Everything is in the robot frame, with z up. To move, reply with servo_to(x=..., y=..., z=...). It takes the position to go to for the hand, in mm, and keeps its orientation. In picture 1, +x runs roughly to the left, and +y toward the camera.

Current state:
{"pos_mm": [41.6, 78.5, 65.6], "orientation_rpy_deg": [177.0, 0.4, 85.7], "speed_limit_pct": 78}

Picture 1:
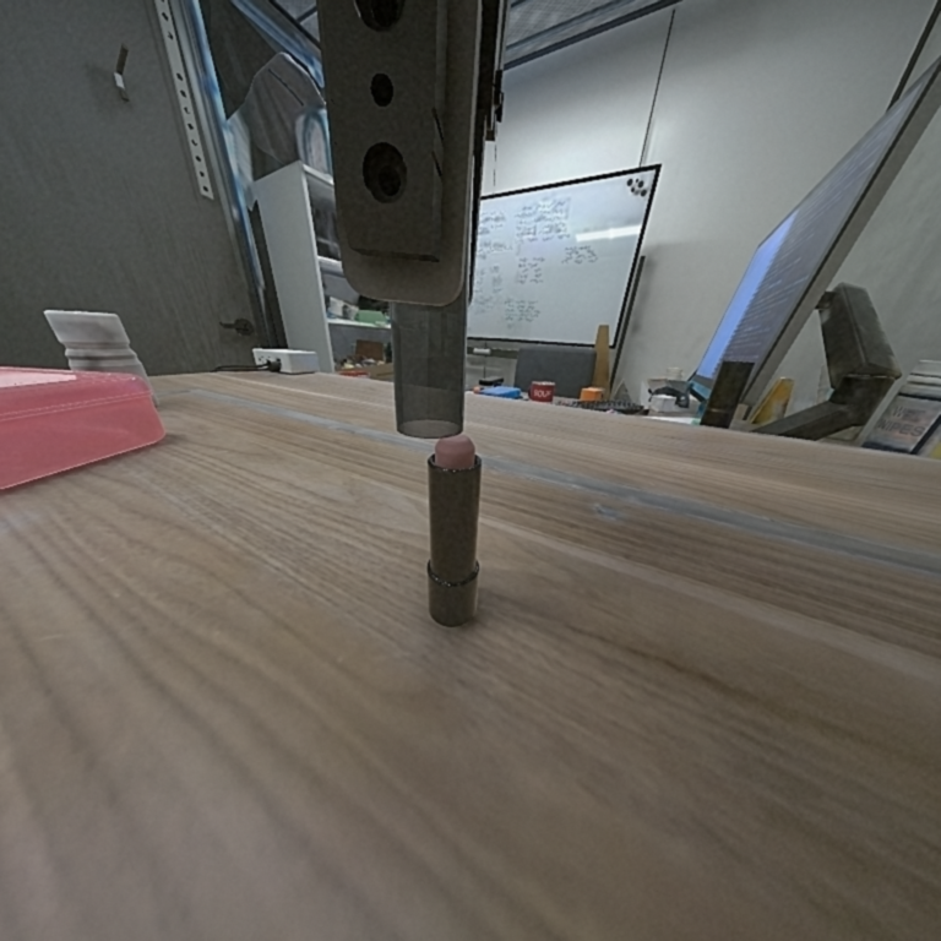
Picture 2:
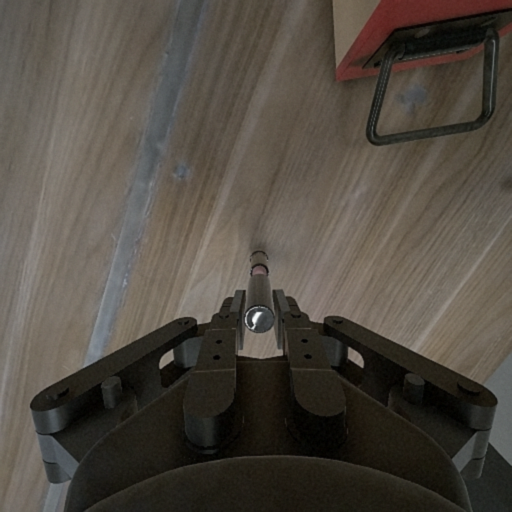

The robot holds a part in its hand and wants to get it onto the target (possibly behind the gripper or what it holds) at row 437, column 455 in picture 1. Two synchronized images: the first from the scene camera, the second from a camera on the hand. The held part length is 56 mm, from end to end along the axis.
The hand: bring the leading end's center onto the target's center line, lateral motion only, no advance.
servo_to(x=34.6, y=79.1, z=65.6)
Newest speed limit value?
78%
